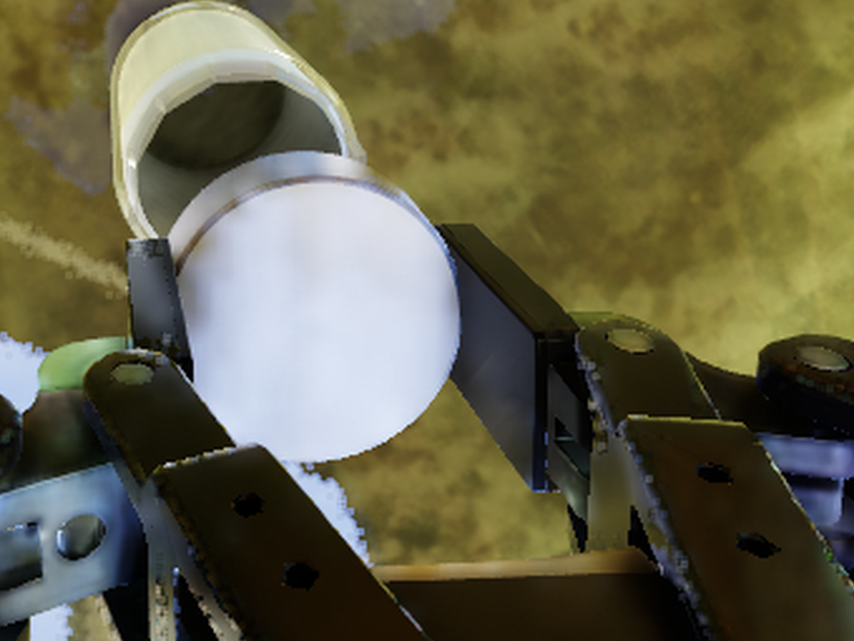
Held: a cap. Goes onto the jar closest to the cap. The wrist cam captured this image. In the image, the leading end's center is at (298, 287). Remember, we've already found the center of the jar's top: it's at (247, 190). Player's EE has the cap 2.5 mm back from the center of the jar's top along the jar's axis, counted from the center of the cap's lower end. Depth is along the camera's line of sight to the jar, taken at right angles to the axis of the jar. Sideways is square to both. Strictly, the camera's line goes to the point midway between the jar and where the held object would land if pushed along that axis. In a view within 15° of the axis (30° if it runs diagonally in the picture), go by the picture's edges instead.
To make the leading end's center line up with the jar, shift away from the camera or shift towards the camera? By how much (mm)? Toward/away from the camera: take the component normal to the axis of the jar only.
17.0 mm towards

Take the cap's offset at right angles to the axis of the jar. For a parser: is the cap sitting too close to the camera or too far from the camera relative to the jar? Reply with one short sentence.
It is too far from the camera.
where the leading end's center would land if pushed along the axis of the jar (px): (294, 281)
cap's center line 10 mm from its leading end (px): (311, 314)
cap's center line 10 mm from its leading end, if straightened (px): (311, 314)
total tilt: 1 deg
